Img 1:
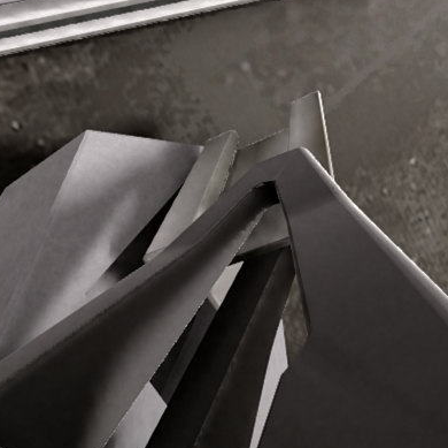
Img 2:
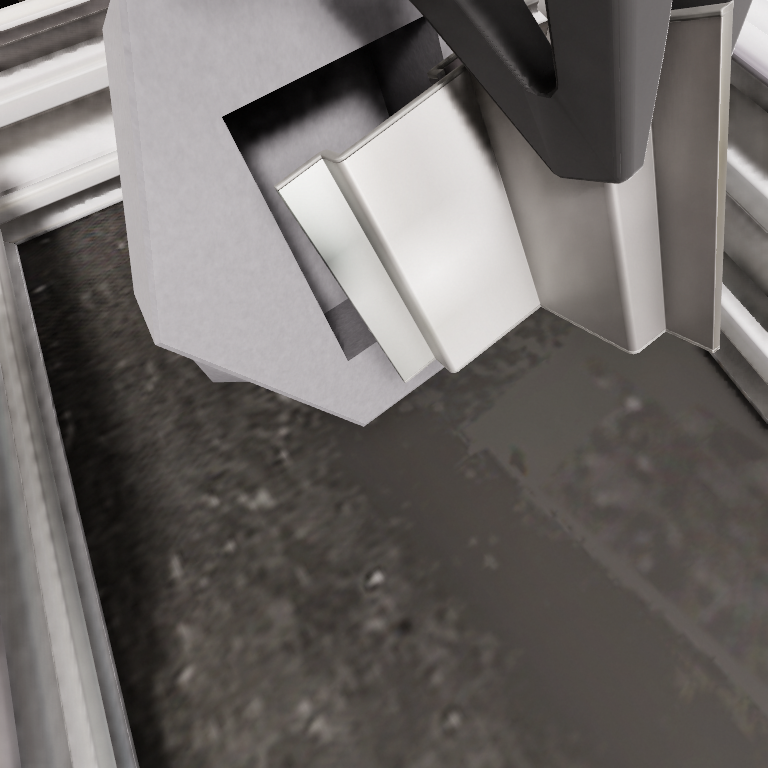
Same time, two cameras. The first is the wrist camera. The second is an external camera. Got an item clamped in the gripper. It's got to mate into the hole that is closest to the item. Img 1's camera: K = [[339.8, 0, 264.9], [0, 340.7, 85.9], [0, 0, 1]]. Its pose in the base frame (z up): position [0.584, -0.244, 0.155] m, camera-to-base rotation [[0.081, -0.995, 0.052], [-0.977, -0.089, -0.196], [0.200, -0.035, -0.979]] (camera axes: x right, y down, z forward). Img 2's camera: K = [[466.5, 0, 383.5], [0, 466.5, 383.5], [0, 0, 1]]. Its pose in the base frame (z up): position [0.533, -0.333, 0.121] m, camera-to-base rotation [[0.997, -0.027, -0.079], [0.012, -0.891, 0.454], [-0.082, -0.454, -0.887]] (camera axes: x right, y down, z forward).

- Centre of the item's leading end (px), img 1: [219, 242]
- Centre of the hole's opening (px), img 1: [196, 282]
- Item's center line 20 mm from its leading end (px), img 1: [273, 222]
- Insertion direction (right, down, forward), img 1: [-0.81, 0.51, 0.28]
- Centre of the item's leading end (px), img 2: [434, 236]
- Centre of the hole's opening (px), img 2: [385, 205]
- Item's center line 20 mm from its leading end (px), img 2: [486, 262]
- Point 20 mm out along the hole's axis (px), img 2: [438, 216]
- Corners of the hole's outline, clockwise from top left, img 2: [221, 117], [432, 11], [490, 262], [348, 361]
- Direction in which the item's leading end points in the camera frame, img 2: [-0.43, -0.49, 0.76]
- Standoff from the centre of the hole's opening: 9.0 mm
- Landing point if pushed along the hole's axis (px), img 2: [411, 230]
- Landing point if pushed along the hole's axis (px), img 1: [198, 253]
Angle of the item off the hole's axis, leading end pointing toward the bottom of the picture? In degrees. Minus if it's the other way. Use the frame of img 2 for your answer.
-6
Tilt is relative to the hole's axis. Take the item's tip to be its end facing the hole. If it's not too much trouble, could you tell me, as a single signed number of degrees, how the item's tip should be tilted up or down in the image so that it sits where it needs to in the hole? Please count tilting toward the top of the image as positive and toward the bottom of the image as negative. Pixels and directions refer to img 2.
-6°
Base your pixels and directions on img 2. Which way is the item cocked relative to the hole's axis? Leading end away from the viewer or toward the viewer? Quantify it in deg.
4 degrees away
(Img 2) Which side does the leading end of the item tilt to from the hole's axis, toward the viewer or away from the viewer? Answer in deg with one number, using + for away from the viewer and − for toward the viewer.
4
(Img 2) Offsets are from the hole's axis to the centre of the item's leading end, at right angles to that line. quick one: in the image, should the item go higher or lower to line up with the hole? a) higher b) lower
a
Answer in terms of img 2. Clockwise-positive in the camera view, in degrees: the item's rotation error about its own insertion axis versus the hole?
-8°
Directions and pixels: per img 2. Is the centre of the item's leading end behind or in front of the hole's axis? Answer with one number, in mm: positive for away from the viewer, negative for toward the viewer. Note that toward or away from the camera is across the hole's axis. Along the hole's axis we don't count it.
8.6
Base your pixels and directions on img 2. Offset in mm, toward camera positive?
-8.6 mm
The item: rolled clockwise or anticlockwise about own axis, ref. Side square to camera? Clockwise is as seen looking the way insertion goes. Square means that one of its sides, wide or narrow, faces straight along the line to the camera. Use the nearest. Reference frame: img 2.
Clockwise
